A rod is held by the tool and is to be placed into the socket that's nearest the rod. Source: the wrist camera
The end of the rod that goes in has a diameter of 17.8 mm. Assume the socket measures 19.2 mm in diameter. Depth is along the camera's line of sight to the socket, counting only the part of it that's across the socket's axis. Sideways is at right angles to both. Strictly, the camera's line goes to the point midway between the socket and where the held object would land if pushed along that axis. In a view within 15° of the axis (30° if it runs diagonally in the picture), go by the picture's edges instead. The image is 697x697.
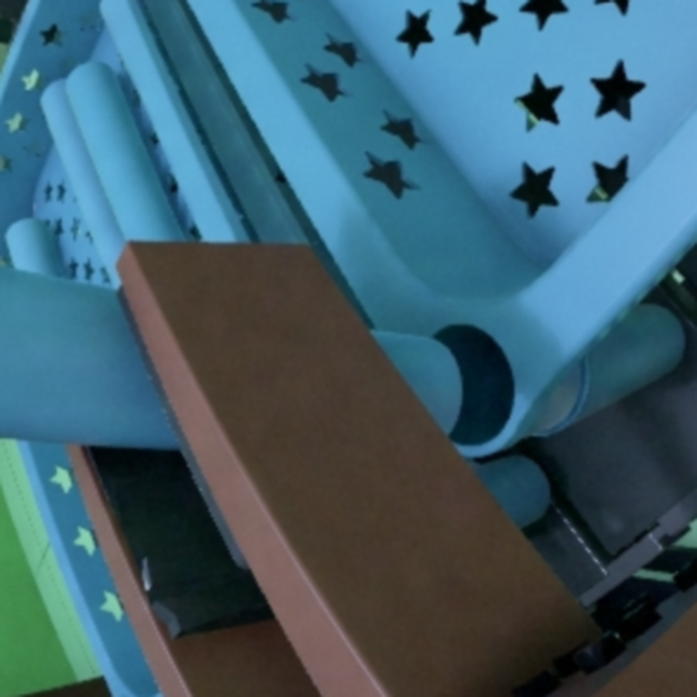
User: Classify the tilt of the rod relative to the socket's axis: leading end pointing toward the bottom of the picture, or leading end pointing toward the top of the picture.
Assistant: down
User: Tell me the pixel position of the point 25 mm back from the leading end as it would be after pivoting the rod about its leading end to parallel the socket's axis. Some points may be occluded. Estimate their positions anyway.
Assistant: (303, 417)
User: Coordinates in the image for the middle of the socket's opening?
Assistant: (462, 385)
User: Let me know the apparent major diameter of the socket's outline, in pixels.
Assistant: 123
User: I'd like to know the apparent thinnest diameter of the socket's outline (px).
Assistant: 95
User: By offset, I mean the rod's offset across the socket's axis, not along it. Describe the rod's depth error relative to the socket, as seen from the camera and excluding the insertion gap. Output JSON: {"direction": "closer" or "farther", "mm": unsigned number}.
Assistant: {"direction": "farther", "mm": 4.0}
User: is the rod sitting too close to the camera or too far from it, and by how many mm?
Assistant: too far from the camera, 4.0 mm
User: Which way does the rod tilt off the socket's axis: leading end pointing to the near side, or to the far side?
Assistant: near side
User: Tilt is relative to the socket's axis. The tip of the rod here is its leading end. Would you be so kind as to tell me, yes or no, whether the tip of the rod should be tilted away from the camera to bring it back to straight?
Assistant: Yes
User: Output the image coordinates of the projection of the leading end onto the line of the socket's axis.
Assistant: (447, 389)
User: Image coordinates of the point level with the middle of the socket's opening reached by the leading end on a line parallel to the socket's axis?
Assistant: (443, 390)
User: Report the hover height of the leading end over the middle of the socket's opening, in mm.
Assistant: 3.7
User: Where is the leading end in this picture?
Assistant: (427, 393)
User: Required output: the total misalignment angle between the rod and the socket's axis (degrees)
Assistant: 12
